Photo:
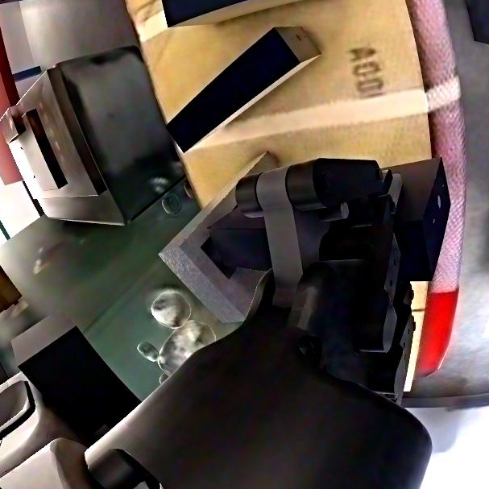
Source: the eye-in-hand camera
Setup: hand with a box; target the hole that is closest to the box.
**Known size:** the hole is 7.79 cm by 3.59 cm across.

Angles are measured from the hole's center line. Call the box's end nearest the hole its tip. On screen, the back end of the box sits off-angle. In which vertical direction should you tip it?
Up
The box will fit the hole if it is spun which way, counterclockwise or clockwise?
counterclockwise
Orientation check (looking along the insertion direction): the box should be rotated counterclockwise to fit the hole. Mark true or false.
True
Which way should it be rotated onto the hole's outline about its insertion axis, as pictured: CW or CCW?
CCW
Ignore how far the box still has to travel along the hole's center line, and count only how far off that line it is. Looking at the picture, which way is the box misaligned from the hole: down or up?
Up
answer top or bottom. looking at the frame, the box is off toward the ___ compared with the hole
top
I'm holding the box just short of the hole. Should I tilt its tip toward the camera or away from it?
Toward the camera.
